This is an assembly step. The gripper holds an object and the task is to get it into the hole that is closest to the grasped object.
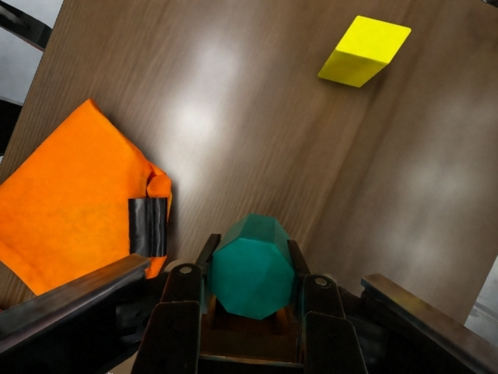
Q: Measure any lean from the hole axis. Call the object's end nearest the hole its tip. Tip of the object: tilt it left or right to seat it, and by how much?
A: Right by 3°

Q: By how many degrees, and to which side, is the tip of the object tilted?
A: 3° to the left

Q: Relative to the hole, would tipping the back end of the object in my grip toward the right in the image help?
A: No

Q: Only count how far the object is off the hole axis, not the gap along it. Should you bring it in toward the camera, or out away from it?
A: Out away from it

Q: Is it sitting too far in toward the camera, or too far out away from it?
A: Too far in toward the camera

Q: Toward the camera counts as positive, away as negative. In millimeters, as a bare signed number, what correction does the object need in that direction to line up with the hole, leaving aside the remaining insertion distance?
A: -4.9

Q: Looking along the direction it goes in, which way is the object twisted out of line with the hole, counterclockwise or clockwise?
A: It's twisted 7° clockwise out of line.

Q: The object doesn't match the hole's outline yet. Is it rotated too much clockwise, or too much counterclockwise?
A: It's rotated too much clockwise.

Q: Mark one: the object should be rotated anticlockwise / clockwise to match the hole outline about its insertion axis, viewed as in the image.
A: anticlockwise

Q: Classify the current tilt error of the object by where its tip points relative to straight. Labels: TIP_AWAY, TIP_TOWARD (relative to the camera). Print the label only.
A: TIP_AWAY

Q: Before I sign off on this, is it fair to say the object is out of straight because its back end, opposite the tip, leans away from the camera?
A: No

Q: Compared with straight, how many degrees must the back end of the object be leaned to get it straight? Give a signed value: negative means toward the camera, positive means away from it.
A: +7°

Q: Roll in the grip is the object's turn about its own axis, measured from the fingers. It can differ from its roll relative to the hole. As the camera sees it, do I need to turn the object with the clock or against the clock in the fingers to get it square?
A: against

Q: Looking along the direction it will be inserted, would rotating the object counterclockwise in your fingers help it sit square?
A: Yes

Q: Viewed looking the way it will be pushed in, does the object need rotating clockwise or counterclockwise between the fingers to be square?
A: counterclockwise
